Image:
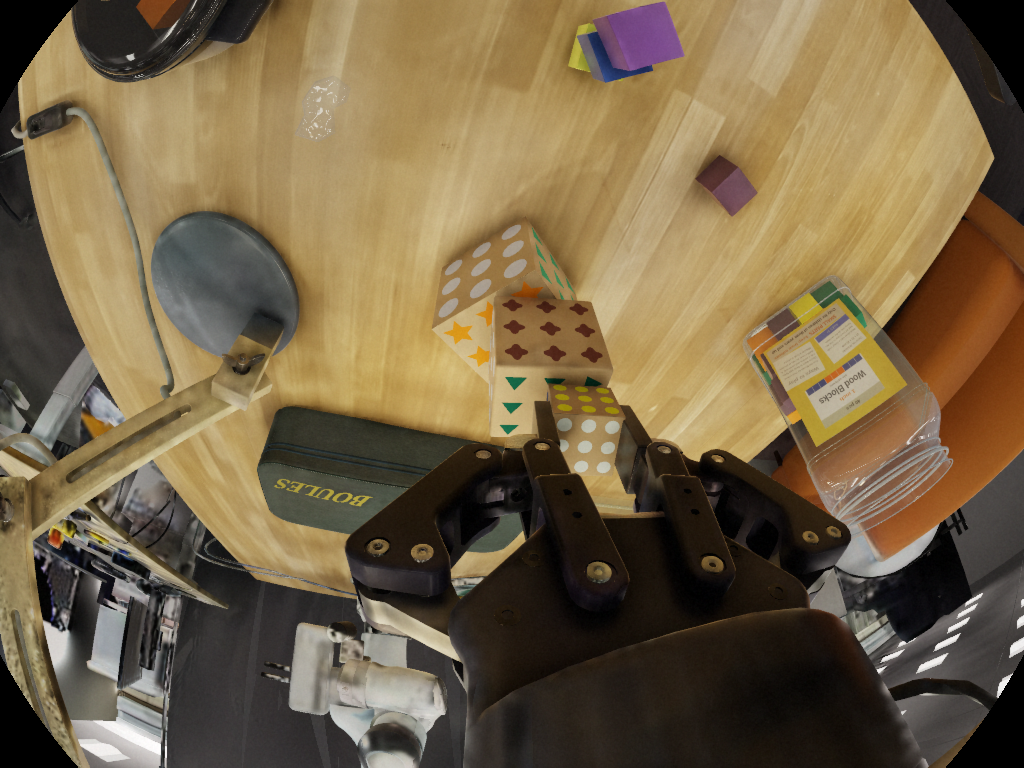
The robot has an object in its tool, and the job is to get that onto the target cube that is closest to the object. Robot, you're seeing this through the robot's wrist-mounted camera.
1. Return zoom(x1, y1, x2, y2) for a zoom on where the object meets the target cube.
zoom(450, 170, 730, 450)
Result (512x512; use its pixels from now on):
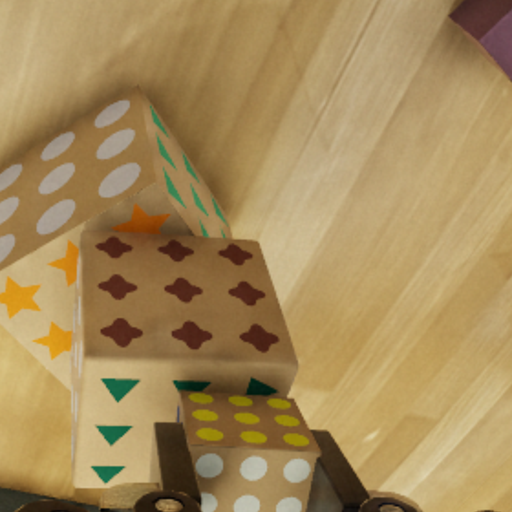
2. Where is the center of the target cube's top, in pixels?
(178, 434)
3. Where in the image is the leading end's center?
(229, 445)
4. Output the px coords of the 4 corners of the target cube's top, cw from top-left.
(84, 359), (301, 367), (250, 492), (72, 490)
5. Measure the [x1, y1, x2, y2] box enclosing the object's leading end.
[166, 389, 293, 497]
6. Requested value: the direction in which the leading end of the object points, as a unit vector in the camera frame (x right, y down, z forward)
[0.01, -0.39, 0.92]
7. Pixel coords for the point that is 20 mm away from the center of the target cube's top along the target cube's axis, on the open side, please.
(186, 496)
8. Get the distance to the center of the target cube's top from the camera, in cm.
19.4 cm
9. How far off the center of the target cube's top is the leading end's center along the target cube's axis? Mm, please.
7.6 mm
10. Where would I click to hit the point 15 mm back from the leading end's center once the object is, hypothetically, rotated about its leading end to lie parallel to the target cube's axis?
(238, 493)
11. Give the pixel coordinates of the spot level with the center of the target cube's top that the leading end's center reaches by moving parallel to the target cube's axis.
(224, 422)
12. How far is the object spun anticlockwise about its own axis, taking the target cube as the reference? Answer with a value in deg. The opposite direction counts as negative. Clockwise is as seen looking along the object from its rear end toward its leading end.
+1
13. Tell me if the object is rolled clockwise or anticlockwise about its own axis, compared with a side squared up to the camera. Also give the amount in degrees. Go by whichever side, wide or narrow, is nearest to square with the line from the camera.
22° clockwise
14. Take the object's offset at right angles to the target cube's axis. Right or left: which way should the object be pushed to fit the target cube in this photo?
It should be pushed to the left.
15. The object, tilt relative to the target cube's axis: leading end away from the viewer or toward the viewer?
away
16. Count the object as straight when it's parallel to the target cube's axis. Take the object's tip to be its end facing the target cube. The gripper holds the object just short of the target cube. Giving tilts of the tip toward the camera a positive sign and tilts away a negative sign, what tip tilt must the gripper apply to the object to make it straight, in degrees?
+24°
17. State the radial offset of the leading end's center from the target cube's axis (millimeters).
12.7
